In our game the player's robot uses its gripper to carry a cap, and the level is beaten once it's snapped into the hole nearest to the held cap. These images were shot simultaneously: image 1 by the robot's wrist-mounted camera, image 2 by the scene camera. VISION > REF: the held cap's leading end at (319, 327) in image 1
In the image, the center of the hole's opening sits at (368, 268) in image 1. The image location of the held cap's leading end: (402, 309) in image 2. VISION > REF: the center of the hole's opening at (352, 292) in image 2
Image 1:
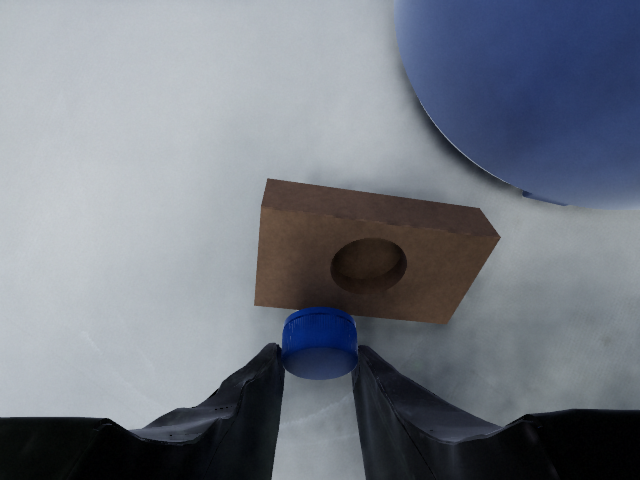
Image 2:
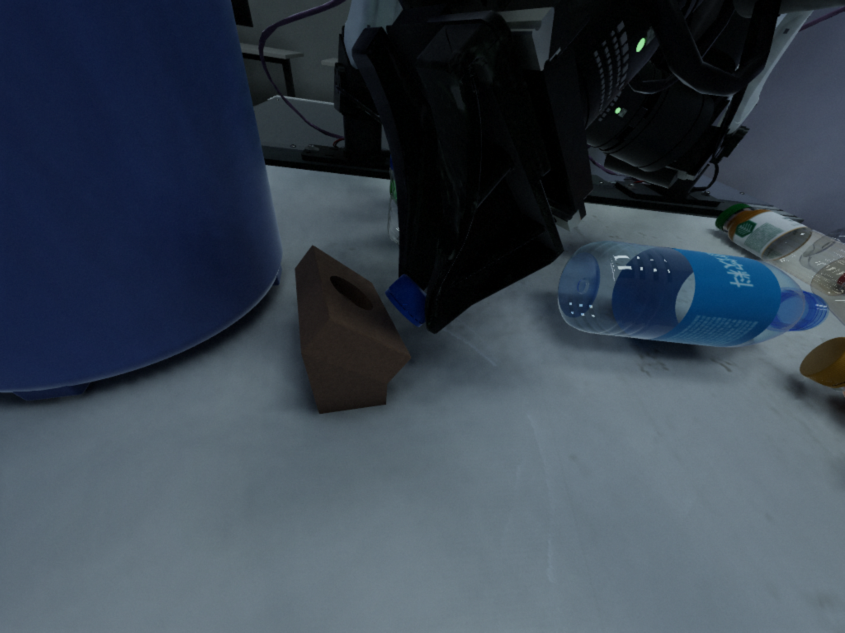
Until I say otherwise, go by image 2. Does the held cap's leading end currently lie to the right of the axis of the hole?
Yes
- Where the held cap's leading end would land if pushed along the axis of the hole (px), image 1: (319, 304)
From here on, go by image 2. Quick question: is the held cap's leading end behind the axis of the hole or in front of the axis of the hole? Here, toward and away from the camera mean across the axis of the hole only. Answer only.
In front
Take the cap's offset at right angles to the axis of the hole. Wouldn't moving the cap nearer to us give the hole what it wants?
No
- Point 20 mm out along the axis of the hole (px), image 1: (375, 307)
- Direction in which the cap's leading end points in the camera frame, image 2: [-0.72, 0.68, 0.11]
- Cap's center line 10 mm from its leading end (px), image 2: (414, 297)
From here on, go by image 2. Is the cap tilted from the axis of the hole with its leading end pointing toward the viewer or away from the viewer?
Toward
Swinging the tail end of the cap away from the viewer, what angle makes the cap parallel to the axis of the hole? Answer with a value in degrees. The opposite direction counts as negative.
-4
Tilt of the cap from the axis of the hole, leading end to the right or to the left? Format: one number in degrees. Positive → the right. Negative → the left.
-5
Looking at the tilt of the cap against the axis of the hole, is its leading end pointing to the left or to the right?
Left
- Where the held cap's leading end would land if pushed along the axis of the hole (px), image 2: (389, 324)
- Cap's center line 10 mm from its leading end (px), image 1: (319, 350)
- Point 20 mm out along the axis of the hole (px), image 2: (373, 267)
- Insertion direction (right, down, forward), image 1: [-0.02, -0.61, 0.79]
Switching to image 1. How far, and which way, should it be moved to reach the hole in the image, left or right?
22 mm right
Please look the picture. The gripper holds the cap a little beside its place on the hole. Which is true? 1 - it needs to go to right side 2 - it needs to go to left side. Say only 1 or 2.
1
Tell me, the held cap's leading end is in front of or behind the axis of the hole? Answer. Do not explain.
Behind
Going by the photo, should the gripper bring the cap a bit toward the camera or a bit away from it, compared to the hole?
A bit toward the camera, 19 mm.
